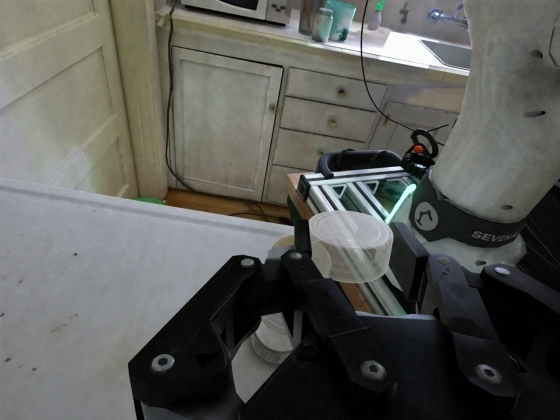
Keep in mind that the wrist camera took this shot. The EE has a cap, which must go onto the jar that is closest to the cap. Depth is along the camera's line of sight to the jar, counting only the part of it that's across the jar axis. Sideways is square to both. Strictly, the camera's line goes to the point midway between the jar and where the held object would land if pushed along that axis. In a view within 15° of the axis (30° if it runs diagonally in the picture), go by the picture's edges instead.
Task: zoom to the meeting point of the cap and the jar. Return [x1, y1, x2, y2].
[200, 170, 450, 420]
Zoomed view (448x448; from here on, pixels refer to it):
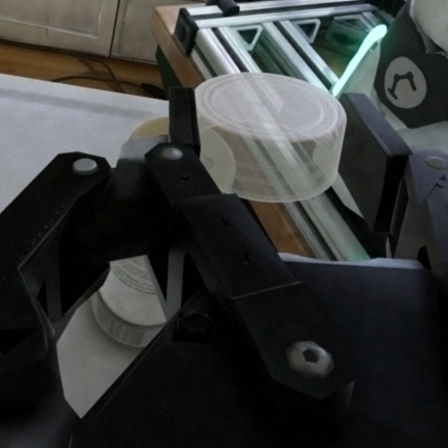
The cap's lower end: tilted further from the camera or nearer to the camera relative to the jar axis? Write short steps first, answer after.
If it were straight, the cap would be seen about 45° from end-on
It's seen about 58° from end-on
Its tail end leans 58 - 45 = 13° further from the camera, so its lower end points nearer to the camera
Answer: Nearer
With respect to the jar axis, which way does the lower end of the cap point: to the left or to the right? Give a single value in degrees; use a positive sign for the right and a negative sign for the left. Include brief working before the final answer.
Lower end at (259, 157)
10 mm back along its center line: (263, 127)
If it were straight, that would be at (269, 134)
The difference has a component of 7.7 px to the left
At about 3.58 px/mm, that's 7.7 / 3.58 = 2.2 mm
Its tail end leans asin(2.2 / 10) = 13° that way, so its lower end points to the right
Answer: 13
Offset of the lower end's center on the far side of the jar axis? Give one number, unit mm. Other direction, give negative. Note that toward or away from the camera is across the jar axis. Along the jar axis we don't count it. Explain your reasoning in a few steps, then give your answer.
Lower end at (259, 157), jar at (181, 156)
Gap along the axis ≈ 26.4 mm
Pushed straight on, it lands at (236, 209)
Its miss has a component of 29.6 px nearer to the camera
Scale that way ≈ 2.26 px/mm
Offset = 29.6 / 2.26 = 13.1 mm
Answer: -13.1
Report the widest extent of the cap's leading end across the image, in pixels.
153 px
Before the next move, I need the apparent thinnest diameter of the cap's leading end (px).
79 px
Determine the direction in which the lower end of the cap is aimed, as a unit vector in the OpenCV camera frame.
[-0.02, 0.91, 0.41]
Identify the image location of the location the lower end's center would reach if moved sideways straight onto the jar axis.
(197, 102)
